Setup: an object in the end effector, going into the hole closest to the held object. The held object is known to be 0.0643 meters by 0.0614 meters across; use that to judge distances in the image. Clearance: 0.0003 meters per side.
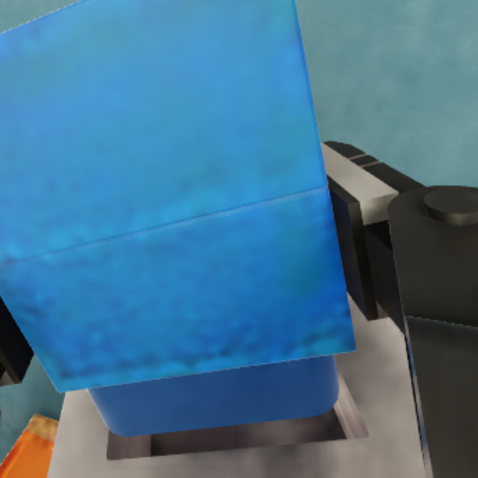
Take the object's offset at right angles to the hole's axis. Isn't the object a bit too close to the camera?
Yes

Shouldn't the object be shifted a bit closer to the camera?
No

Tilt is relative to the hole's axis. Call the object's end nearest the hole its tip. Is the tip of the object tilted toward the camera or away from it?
toward

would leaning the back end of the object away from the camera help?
no

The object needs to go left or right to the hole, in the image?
Right

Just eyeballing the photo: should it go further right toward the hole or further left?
It should go further right.
